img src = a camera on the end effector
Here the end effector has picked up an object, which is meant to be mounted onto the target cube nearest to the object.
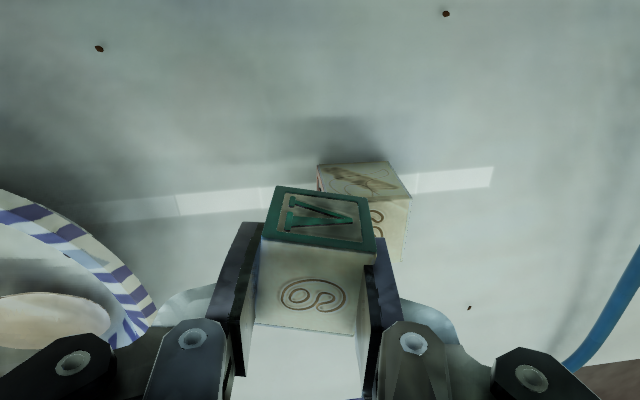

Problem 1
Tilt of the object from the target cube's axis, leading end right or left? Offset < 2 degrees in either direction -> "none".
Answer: Right

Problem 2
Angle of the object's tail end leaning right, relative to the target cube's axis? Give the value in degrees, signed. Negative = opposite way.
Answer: -7

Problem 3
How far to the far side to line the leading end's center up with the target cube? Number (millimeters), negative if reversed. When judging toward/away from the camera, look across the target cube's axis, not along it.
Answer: 12.4

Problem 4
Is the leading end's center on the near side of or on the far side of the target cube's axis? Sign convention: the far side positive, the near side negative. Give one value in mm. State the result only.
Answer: -12.4

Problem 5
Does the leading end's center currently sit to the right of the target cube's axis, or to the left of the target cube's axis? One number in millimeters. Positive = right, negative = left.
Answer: -17.4

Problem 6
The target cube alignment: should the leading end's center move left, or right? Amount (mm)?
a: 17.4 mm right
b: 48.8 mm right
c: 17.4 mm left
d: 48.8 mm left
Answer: a

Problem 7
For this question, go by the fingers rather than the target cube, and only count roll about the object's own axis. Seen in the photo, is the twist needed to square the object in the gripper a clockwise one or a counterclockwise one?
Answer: It's a counterclockwise twist.

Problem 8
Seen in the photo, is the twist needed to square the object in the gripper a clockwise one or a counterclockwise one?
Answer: It's a counterclockwise twist.

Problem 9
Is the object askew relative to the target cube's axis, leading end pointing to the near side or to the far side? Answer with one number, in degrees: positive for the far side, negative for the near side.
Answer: 8

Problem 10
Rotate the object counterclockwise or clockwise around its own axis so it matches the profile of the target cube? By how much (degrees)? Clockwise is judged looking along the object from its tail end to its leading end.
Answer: Counterclockwise, 9 degrees

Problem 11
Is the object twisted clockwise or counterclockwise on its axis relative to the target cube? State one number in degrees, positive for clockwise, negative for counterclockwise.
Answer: 9

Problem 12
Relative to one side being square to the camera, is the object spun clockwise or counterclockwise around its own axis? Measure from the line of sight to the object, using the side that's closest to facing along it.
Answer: Clockwise

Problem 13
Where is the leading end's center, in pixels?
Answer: (314, 230)

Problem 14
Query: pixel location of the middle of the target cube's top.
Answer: (367, 235)

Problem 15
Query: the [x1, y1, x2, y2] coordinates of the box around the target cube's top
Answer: [325, 197, 413, 269]

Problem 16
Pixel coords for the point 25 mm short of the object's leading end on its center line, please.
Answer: (310, 279)

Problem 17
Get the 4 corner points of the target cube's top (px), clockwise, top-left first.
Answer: (327, 203), (413, 197), (402, 263), (325, 269)

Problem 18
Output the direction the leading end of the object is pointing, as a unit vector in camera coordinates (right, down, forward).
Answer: [0.03, -0.46, 0.89]

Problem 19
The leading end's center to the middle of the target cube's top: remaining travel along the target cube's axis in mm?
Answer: 4.9 mm

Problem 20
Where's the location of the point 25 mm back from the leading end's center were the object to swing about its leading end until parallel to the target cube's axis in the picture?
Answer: (324, 285)

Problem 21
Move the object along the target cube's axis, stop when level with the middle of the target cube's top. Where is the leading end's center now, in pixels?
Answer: (313, 222)
